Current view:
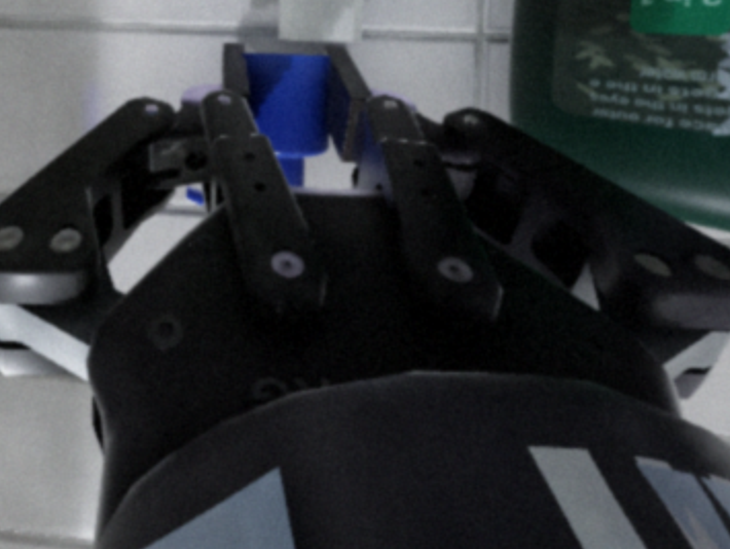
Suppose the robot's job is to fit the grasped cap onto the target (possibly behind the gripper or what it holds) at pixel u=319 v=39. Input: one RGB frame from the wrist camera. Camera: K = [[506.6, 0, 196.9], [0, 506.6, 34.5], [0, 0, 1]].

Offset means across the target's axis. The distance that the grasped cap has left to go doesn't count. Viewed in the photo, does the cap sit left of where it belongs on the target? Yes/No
Yes

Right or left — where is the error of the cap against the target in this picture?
Left

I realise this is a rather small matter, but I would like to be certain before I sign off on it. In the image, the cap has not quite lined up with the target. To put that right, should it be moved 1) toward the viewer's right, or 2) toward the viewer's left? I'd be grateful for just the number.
1

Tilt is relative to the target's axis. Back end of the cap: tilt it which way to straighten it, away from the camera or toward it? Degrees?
Away from the camera, 4°

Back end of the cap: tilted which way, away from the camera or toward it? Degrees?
Toward the camera, 4°
